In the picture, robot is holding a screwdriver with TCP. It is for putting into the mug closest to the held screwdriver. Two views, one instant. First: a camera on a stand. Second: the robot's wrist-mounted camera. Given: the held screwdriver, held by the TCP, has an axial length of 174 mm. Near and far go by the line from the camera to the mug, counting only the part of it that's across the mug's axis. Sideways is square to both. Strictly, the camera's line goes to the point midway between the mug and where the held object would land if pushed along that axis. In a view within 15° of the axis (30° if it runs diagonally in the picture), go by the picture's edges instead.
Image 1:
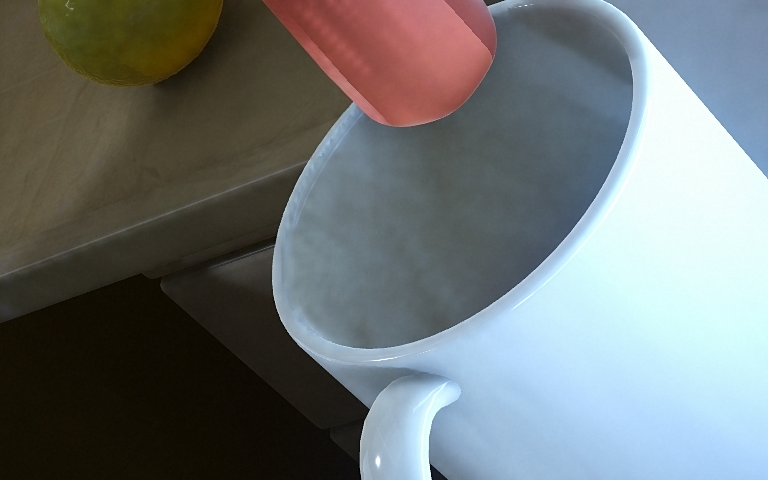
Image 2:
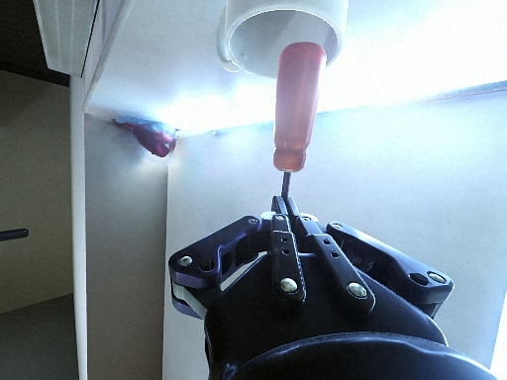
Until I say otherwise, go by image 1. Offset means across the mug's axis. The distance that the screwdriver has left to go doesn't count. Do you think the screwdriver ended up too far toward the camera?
No
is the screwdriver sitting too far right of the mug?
yes
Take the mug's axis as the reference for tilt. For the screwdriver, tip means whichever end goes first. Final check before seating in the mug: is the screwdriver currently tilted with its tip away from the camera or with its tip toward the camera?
It is tilted with its tip 9.2° away from the camera.
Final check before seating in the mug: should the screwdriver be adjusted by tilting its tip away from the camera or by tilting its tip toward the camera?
It should be adjusted by tilting its tip 9.2° toward the camera.
